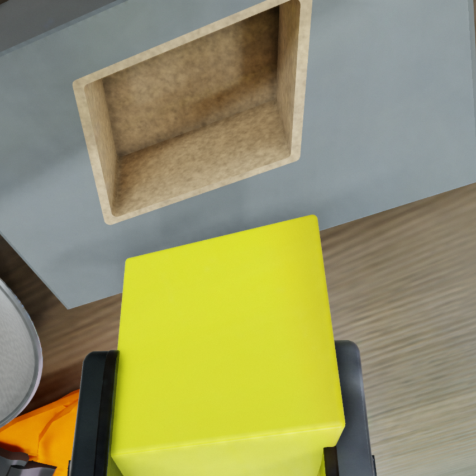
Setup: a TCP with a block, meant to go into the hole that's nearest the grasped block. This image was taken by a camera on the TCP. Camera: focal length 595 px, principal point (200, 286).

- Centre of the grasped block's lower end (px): (216, 277)
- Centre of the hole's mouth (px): (193, 123)
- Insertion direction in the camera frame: [-0.05, -0.74, 0.67]
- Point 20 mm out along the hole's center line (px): (197, 183)
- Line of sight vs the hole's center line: 32 degrees
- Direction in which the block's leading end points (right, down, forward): [0.00, -0.83, 0.55]
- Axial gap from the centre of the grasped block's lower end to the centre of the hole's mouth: 22.4 mm
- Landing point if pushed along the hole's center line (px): (210, 208)
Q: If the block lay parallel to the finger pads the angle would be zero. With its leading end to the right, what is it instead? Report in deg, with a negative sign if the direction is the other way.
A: 0
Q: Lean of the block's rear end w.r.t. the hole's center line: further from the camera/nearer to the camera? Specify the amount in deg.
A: Further, 9 degrees
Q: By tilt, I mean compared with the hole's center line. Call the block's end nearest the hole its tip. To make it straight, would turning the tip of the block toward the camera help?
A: No
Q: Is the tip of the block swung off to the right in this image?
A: Yes.
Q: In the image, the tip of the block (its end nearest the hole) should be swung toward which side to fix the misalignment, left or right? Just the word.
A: left
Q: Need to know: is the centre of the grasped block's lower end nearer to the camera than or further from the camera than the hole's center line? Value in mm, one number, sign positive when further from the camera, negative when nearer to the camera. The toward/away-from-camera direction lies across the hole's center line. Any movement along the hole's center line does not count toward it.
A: 23.2
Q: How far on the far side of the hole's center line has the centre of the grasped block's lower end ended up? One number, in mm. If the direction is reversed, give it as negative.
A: 23.2
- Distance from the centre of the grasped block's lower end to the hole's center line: 23.3 mm
